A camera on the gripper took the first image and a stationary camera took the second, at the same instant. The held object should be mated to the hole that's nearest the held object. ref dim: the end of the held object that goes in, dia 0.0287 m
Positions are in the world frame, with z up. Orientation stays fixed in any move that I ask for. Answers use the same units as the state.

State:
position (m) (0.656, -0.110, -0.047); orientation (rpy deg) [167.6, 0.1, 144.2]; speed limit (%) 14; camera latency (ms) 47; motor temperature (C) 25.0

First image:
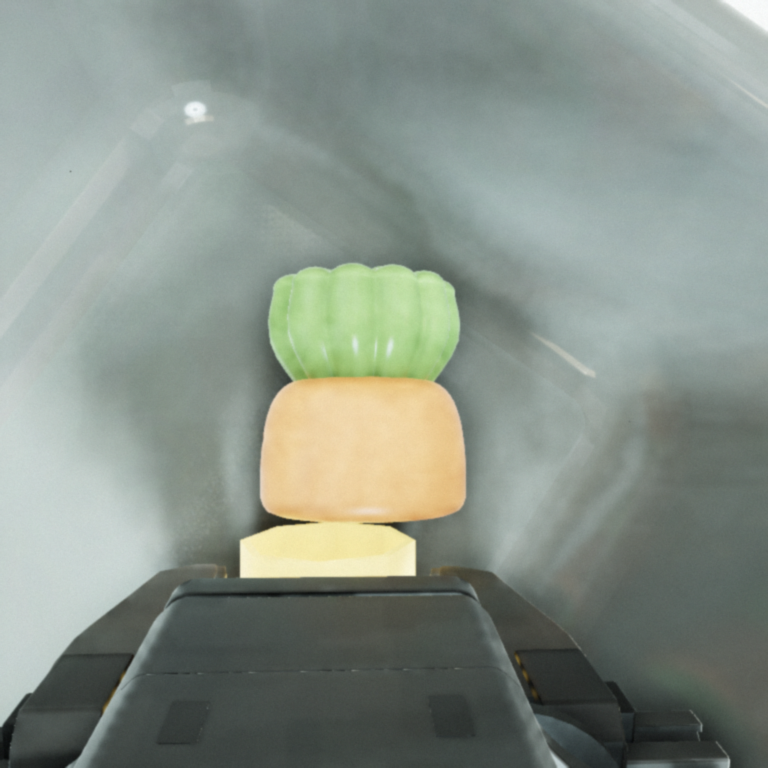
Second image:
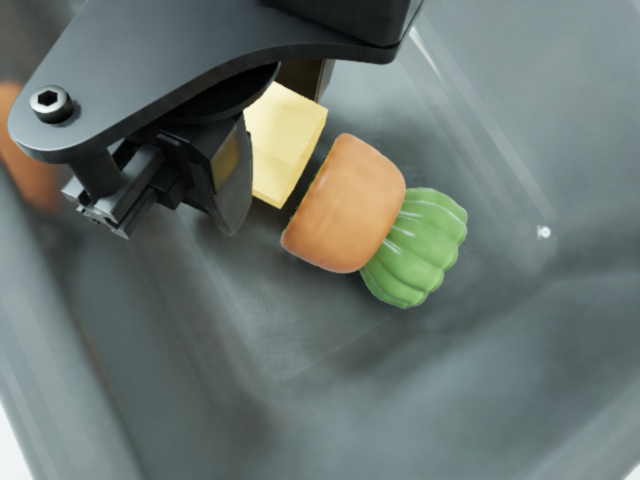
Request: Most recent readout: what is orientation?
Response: [167.6, 0.1, 144.2]
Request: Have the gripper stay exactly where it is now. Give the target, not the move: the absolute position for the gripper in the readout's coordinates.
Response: (0.656, -0.110, -0.047)
